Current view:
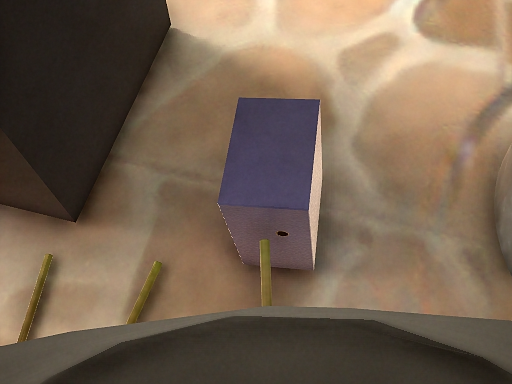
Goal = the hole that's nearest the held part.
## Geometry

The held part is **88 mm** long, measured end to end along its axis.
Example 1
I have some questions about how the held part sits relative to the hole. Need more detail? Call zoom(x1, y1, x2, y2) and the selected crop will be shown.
zoom(200, 190, 340, 330)
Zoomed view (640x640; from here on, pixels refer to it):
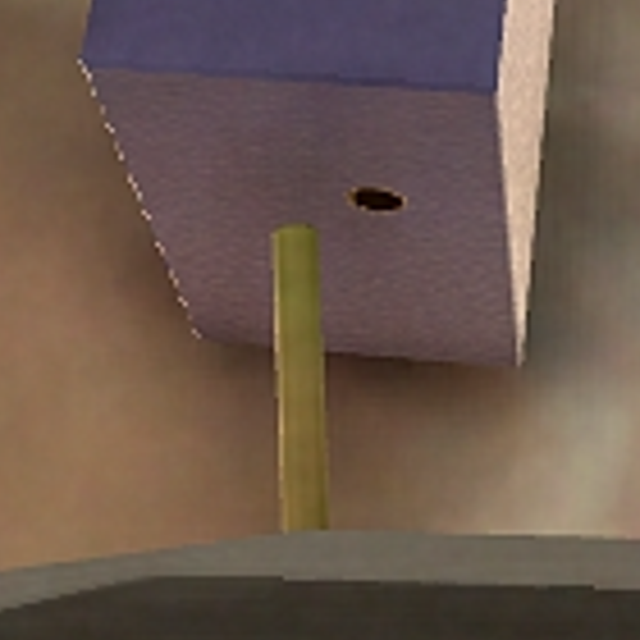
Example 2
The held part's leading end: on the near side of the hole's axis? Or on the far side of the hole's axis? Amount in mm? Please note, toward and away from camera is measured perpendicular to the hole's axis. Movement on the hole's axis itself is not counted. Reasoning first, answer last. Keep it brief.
Leading end at (295, 232), hole at (376, 199)
Gap along the axis ≈ 6.0 mm
Pushed straight in, it lands at (305, 168)
Its miss has a component of 21.7 px to the near side
Scale that way ≈ 4.76 px/mm
Offset = 21.7 / 4.76 = 4.6 mm
So: 4.6 mm to the near side
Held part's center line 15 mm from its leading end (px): (299, 405)
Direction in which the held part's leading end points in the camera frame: [-0.01, -0.88, 0.47]
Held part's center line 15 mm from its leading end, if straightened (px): (271, 403)
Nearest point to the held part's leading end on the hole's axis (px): (367, 263)
